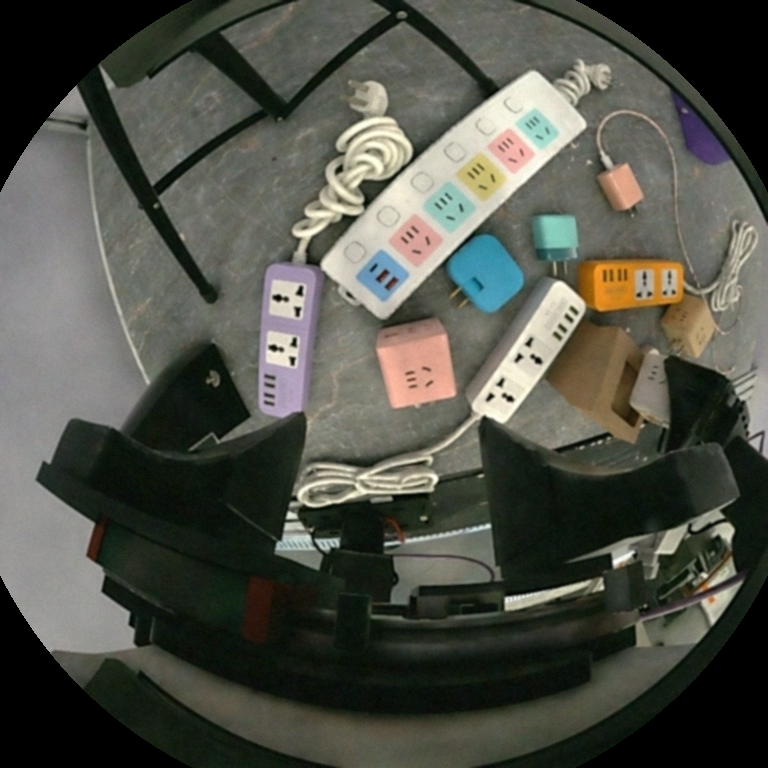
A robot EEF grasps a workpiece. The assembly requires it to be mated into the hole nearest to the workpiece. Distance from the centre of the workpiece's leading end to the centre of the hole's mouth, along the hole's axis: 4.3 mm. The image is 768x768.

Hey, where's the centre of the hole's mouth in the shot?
[632, 392]

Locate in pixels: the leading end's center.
[645, 386]

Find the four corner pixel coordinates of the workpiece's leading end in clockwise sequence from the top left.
[644, 353], [661, 373], [645, 417], [627, 401]

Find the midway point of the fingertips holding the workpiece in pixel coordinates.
[671, 380]

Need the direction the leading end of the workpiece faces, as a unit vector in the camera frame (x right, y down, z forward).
[-0.11, -0.19, 0.97]

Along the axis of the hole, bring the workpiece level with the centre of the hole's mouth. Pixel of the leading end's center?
[642, 386]

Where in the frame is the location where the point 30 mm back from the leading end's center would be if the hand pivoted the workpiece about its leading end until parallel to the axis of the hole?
[667, 390]

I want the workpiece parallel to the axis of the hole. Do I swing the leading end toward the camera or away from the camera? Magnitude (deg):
toward, 1.7°

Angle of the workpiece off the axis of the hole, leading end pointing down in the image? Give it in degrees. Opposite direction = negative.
-4.1

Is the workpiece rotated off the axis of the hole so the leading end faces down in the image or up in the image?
up

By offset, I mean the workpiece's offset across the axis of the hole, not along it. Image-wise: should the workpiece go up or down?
Down

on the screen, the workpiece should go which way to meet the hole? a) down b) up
a

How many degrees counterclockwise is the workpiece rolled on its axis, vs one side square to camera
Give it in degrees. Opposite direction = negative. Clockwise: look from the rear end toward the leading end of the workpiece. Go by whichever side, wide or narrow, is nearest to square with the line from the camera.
-16.2

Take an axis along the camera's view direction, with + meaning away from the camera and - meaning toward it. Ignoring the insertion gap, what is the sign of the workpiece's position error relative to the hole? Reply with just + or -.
+

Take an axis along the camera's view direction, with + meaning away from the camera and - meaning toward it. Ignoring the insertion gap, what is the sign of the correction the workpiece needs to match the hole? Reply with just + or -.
-
